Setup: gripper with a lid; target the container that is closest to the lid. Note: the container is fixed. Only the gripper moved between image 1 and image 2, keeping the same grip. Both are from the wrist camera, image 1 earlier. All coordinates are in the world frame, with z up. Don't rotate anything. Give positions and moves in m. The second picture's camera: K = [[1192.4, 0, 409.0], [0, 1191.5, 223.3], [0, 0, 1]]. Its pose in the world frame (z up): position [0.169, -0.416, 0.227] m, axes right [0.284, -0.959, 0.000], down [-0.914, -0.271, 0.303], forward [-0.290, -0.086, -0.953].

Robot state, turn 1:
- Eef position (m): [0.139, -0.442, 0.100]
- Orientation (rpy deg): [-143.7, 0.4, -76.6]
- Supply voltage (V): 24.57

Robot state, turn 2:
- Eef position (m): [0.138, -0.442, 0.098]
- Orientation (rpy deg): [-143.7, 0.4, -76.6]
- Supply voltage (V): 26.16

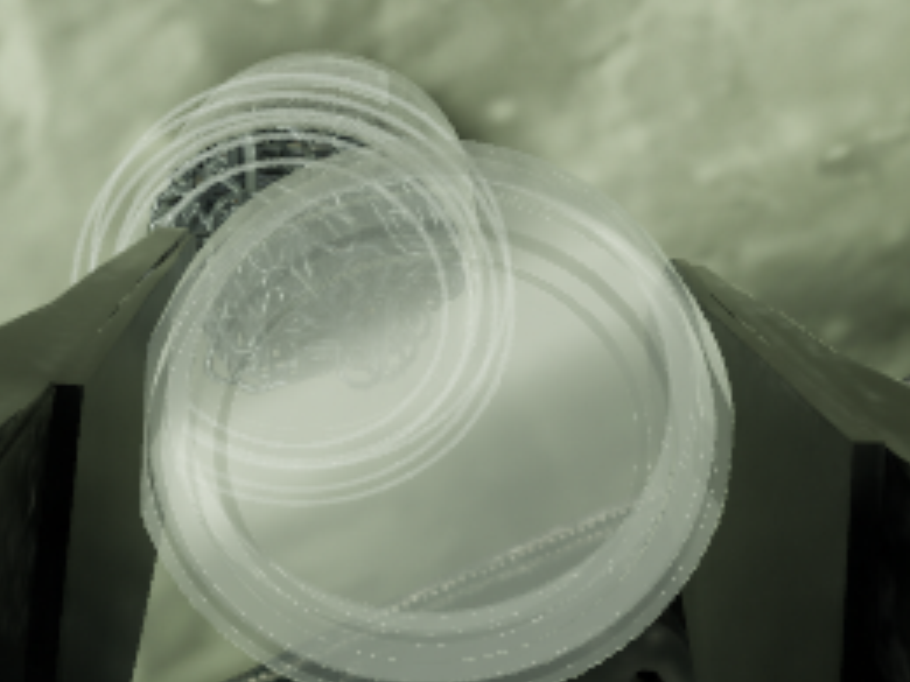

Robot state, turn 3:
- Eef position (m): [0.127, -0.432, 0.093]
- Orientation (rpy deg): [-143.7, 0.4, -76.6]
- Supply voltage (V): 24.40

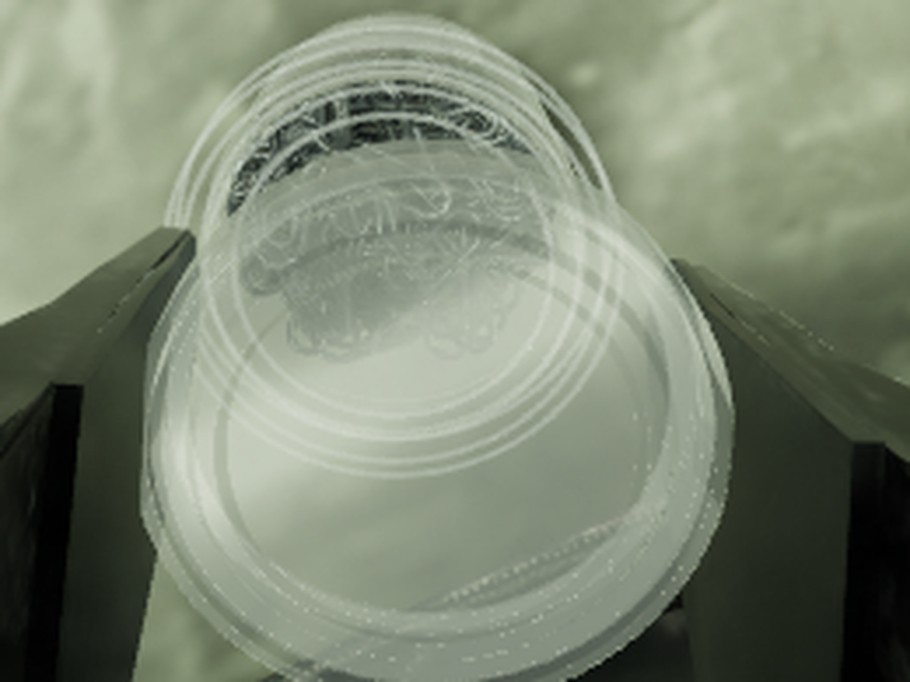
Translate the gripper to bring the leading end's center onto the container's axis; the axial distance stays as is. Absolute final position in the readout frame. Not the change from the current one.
[0.130, -0.427, 0.093]

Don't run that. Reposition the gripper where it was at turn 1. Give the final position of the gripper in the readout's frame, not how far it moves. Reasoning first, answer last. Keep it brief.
Now at [0.127, -0.432, 0.093]
Move by [0.012, -0.010, 0.007]
x: 0.127 + 0.012 = 0.139
y: -0.432 - 0.010 = -0.442
z: 0.093 + 0.007 = 0.100
Answer: [0.139, -0.442, 0.100]
